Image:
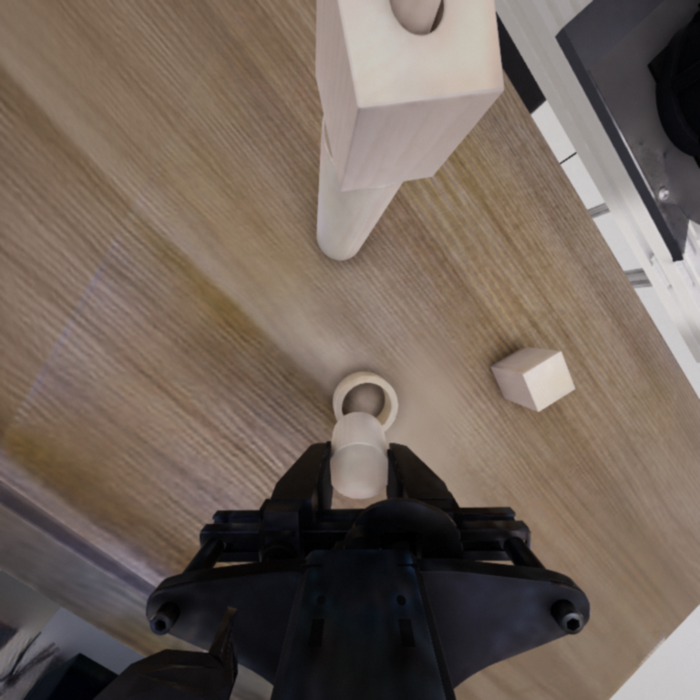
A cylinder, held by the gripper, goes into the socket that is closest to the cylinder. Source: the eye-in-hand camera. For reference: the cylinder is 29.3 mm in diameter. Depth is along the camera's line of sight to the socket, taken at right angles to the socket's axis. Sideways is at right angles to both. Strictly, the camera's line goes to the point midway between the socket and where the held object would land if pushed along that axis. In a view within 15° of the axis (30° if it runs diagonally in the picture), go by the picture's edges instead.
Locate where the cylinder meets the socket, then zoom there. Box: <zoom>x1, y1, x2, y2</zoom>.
<zoom>230, 350, 400, 520</zoom>
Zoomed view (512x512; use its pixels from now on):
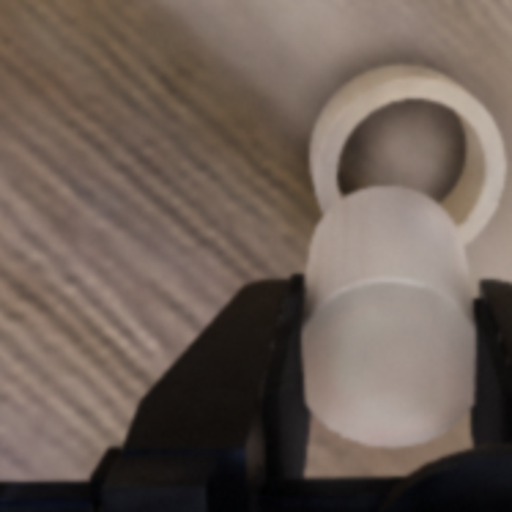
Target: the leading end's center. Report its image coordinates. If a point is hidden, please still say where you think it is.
(386, 256)
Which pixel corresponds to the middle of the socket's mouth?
(412, 173)
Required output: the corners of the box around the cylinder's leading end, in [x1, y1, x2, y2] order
[310, 185, 463, 324]
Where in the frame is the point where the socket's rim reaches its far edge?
(445, 237)
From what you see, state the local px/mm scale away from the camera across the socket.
4.4
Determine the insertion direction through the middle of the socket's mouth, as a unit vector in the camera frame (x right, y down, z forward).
[-0.15, -0.11, 0.98]
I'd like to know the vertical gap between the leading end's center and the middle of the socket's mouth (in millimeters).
17.6 mm
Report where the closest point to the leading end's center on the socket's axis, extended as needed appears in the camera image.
(432, 205)
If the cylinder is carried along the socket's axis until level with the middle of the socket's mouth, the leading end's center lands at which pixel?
(371, 219)
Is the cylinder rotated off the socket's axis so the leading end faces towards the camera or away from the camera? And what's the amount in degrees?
0°
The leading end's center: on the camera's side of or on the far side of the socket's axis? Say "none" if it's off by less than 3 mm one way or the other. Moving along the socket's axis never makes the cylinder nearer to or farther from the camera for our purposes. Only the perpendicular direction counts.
far side
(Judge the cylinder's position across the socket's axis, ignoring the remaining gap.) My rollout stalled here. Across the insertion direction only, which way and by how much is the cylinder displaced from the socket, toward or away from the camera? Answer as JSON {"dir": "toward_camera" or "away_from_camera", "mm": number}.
{"dir": "away_from_camera", "mm": 4.6}
